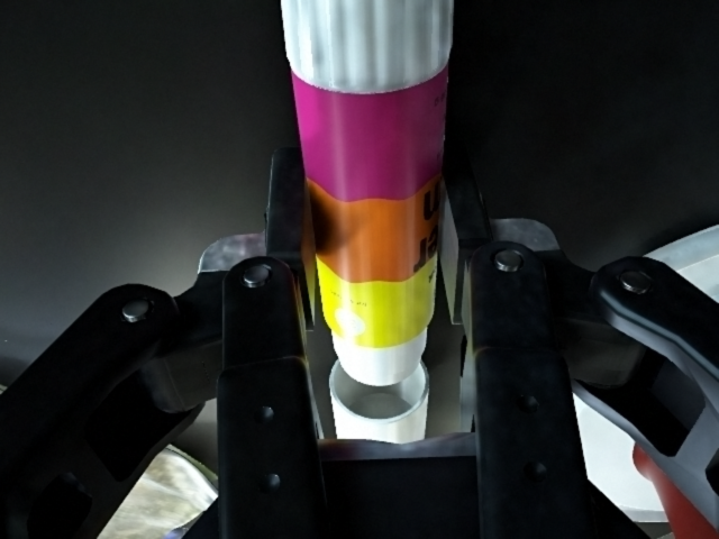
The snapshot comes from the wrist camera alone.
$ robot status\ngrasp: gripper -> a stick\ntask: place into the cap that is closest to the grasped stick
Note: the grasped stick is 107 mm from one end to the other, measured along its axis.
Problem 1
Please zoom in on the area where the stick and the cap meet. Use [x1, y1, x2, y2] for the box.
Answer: [120, 50, 560, 490]
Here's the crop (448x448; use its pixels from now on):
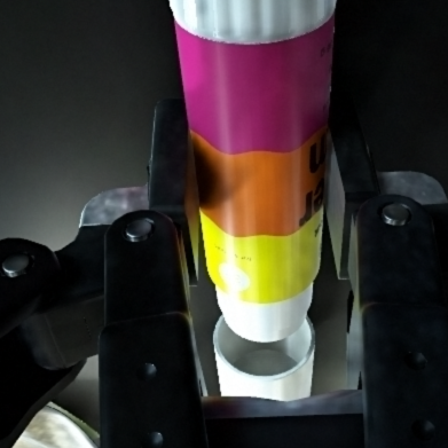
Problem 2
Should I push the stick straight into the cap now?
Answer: Yes. It's lined up and straight, so guide it straight in.
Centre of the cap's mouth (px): [264, 335]
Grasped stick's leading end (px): [265, 307]
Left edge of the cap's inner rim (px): [217, 336]
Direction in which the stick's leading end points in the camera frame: [0.05, 0.72, 0.70]
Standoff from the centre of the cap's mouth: 13.4 mm
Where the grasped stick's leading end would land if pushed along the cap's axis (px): [265, 335]
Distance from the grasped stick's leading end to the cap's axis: 0.5 mm
